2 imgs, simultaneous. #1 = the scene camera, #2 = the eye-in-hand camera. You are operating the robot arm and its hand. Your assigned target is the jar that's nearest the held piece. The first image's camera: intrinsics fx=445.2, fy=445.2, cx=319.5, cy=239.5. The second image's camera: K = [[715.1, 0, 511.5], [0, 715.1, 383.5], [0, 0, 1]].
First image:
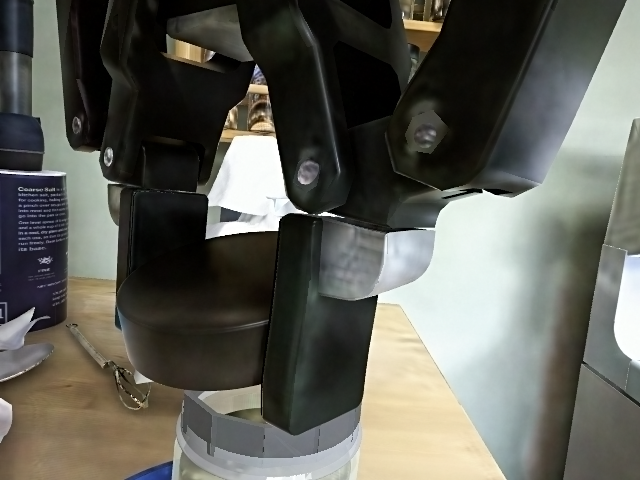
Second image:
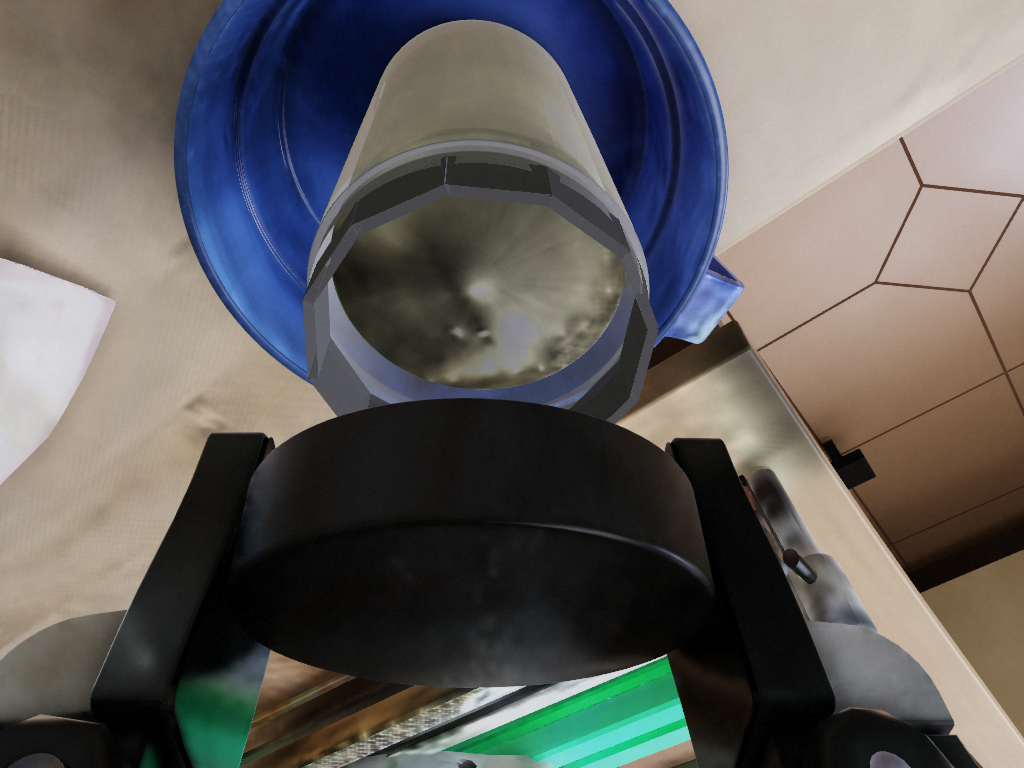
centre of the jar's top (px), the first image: (275, 377)
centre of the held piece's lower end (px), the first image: (243, 319)
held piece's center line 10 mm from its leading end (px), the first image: (237, 280)
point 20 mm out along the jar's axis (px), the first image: (281, 303)
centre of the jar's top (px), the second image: (480, 353)
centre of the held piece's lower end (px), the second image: (475, 519)
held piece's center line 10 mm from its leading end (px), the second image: (475, 600)
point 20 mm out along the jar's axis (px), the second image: (480, 458)
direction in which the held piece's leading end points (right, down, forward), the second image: [-0.03, -0.79, 0.61]
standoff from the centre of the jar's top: 17.9 mm
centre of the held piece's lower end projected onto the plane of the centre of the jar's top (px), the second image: (476, 423)
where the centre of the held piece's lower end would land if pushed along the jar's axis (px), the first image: (238, 391)

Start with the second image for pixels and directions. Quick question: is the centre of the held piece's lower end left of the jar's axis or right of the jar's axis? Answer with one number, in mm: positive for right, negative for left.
-0.5

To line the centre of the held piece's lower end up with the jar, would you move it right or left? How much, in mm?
0.5 mm right

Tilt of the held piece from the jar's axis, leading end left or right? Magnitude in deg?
0°

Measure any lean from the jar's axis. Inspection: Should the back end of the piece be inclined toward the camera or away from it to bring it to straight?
The back end should be inclined 15° toward the camera.

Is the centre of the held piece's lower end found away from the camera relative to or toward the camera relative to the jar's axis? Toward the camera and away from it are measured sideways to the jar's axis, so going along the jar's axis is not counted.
away
